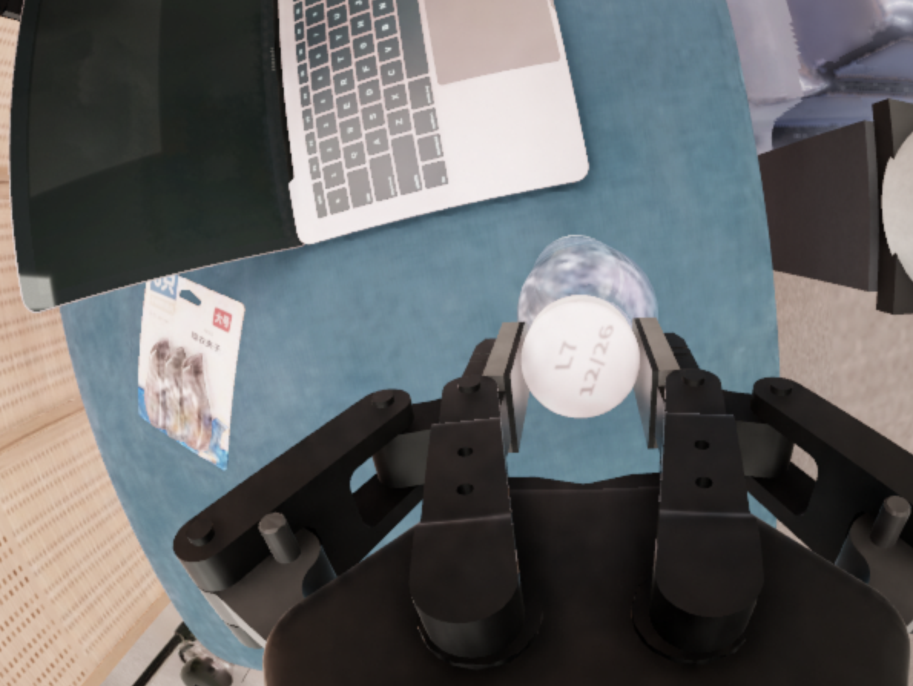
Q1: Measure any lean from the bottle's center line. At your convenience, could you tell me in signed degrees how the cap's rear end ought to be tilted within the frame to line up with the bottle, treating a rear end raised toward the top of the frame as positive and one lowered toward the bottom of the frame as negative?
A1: -3.7°
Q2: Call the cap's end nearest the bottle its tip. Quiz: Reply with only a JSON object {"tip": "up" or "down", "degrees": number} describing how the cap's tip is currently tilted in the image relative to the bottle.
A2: {"tip": "down", "degrees": 3.7}
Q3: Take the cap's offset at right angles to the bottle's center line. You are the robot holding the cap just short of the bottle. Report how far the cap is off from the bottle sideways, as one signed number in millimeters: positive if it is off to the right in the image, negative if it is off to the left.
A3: -6 mm
